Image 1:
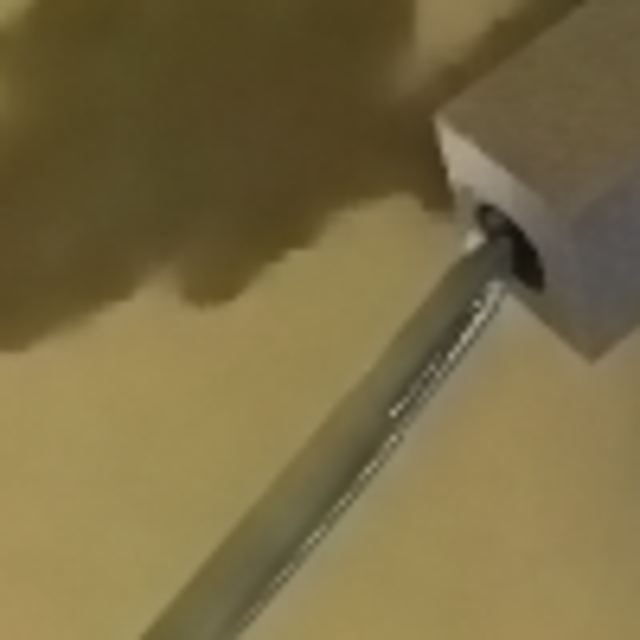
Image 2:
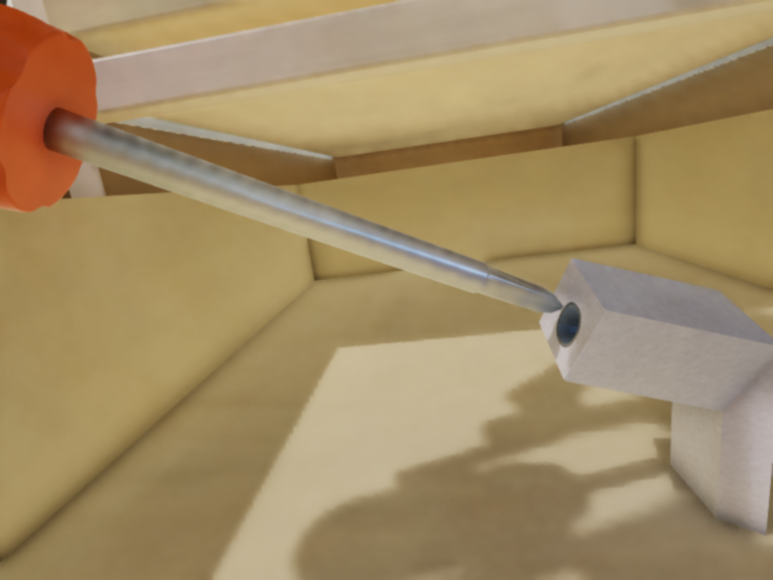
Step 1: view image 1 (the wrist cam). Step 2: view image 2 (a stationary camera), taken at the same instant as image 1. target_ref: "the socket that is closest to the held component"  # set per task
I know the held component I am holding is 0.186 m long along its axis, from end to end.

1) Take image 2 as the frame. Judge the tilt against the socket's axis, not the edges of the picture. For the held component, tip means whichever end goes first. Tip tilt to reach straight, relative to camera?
12.2° toward the camera.
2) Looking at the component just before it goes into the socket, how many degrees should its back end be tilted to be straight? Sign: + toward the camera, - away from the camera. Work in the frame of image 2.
-12.2°
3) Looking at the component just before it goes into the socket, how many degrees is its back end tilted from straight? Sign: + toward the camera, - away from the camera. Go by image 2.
+12.2°
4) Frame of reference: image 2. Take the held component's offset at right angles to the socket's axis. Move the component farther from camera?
No
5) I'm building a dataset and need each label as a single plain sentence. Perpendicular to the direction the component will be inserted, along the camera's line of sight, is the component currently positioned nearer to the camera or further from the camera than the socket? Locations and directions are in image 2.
It is positioned further from the camera.
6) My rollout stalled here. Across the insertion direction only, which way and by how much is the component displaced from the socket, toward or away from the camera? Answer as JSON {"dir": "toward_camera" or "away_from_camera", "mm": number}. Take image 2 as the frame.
{"dir": "away_from_camera", "mm": 2.0}
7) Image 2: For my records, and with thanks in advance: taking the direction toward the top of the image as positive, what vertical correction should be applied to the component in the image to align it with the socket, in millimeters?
-3.5 mm
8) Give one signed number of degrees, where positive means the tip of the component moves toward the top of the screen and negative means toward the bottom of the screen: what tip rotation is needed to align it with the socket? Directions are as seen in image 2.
6.1
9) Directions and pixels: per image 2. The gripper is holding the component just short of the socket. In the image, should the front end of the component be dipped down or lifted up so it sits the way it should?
up
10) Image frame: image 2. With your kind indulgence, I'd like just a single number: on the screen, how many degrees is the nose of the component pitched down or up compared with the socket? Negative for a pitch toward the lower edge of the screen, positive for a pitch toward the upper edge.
-6.1°
